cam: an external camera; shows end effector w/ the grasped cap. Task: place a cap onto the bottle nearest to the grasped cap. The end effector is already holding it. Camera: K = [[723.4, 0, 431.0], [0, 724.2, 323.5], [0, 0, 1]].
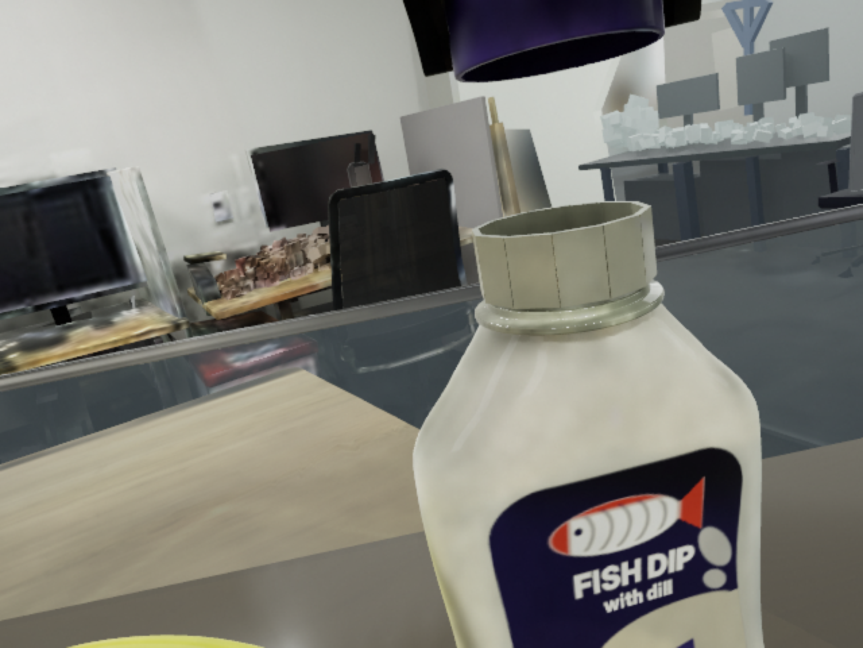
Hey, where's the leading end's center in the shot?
[559, 59]

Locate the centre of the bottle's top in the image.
[558, 217]

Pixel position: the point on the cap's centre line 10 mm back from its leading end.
[551, 5]

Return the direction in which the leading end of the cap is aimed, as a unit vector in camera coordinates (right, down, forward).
[0.17, 0.97, 0.18]

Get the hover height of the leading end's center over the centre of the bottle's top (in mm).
30

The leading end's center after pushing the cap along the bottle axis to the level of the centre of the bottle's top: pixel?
[576, 214]

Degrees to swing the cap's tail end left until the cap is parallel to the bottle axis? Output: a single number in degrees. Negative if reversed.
-1

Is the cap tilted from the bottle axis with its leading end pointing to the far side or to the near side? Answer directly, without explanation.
Near side

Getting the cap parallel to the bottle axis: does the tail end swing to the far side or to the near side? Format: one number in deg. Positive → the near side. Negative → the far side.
5
